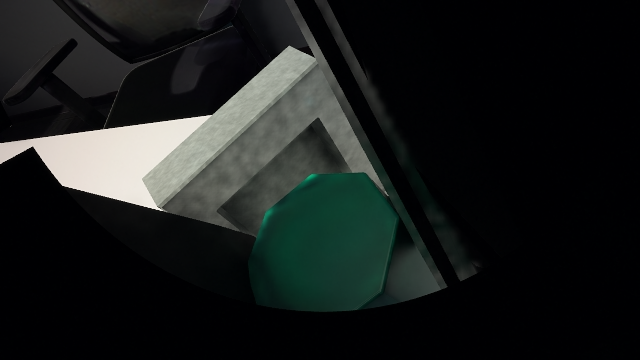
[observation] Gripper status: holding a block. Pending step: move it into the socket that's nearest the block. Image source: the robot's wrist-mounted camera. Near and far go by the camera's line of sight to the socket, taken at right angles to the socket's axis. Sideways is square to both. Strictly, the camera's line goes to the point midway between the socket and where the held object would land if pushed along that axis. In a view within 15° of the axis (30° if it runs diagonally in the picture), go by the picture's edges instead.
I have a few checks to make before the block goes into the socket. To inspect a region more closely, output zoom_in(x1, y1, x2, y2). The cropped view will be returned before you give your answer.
zoom_in(160, 40, 480, 360)
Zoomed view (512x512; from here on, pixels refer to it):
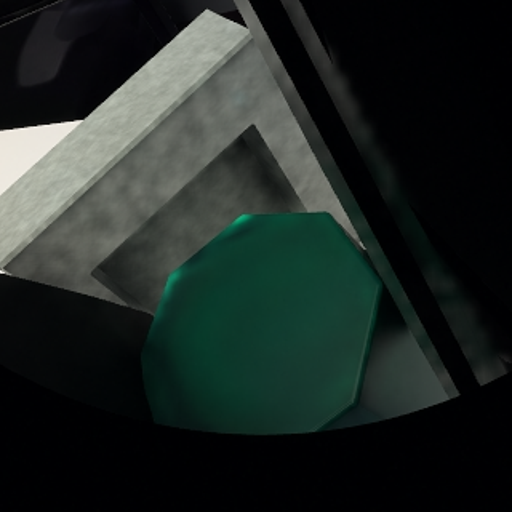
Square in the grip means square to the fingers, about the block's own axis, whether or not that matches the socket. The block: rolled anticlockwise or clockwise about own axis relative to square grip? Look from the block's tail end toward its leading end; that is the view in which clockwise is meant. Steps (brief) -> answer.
Across its leading end, its midline runs from (231,322) to (309,259)
Square in the fingers, that would run from (228,319) to (312,263)
So it's rolled about 8° anticlockwise
Answer: anticlockwise
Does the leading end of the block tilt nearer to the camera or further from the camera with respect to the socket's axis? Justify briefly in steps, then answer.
If it were straight, the block would be seen about 54° from end-on
It's seen about 52° from end-on
Its tail end leans 54 - 52 = 2° nearer to the camera, so its leading end points further from the camera
Answer: further
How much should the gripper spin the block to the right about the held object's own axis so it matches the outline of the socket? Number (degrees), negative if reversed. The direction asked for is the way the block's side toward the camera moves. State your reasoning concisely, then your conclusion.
Across its leading end, its midline runs from (231,322) to (309,259)
Matched to the socket, that would run from (227,319) to (312,263)
So it's rolled about 9° to the left
Answer: 9
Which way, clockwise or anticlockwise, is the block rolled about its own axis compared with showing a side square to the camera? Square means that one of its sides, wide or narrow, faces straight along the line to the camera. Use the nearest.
anticlockwise
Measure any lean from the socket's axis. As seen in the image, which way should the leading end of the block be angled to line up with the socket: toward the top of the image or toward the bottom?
bottom
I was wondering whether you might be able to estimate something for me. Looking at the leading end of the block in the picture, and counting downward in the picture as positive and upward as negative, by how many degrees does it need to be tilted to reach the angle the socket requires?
+14°
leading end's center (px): (269,291)
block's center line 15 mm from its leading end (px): (304,354)
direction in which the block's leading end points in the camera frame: [-0.37, -0.62, 0.69]
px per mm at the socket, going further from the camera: 3.4
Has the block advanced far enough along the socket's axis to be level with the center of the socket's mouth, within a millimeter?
no
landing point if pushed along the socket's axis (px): (226,251)
